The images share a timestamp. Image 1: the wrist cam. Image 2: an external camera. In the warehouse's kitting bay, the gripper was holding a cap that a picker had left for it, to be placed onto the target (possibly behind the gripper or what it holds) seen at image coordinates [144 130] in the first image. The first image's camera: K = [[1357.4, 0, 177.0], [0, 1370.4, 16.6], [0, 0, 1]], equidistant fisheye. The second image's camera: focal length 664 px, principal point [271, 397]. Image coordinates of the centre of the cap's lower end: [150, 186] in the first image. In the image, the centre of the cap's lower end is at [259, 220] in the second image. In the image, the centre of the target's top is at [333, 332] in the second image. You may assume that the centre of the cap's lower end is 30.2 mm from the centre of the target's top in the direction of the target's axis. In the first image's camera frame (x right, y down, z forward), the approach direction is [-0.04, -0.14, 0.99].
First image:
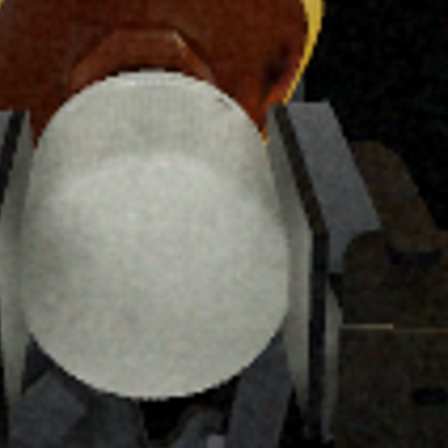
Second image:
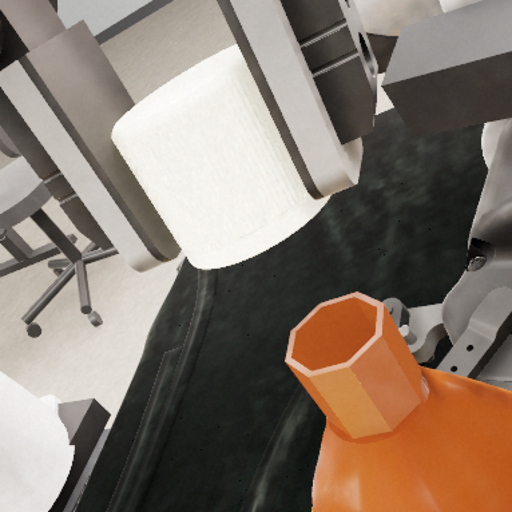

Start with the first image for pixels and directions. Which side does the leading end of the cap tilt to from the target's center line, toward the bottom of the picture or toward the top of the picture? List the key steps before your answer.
Leading end at [150, 186]
20 mm back along its center line: [153, 262]
If it were straight, that would be at [155, 236]
The difference has a component of 25.8 px toward the bottom of the picture
At about 9.03 px/mm, that's 25.8 / 9.03 = 2.9 mm
Its back end leans asin(2.9 / 20) = 8° that way, so its leading end points toward the top of the picture
=> up

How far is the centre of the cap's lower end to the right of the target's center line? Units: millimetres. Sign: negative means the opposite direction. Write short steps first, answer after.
Leading end at [150, 186], target at [144, 130]
Gap along the axis ≈ 30.2 mm
Pushed straight on, it lands at [146, 129]
Its miss has a component of 1.4 px to the right
Scale that way ≈ 7.06 px/mm
Offset = 1.4 / 7.06 = 0.2 mm
=> +0.2

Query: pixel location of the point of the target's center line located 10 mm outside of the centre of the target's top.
[146, 147]

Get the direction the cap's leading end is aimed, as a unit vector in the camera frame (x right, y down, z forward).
[-0.03, -0.28, 0.96]

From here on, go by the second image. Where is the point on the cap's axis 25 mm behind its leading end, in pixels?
[185, 85]

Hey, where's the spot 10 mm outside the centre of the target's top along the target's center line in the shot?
[312, 298]

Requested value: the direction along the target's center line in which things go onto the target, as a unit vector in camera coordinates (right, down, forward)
[0.49, 0.61, 0.62]

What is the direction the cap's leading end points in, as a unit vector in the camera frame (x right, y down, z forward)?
[0.46, 0.71, 0.53]

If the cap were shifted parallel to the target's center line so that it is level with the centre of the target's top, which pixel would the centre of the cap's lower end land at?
[333, 333]
